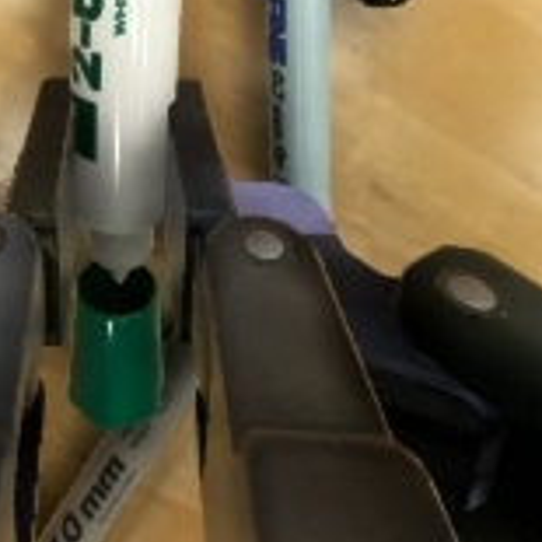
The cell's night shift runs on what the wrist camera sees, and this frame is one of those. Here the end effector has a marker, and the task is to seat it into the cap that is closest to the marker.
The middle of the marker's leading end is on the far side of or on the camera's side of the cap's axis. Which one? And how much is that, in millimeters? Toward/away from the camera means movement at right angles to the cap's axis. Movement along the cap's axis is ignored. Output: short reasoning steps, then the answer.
Leading end at [119, 280], cap at [116, 285]
Gap along the axis ≈ 2.6 mm
Pushed straight in, it lands at [118, 293]
Its miss has a component of 7.2 px towards the camera
Scale that way ≈ 4.07 px/mm
Offset = 7.2 / 4.07 = 1.8 mm
Answer: camera's side, 1.8 mm

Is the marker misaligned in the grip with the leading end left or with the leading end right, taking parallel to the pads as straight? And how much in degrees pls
left, 1°
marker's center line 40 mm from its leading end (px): [126, 76]
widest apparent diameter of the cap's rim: 75 px
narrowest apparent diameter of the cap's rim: 56 px
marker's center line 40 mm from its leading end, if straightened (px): [125, 75]
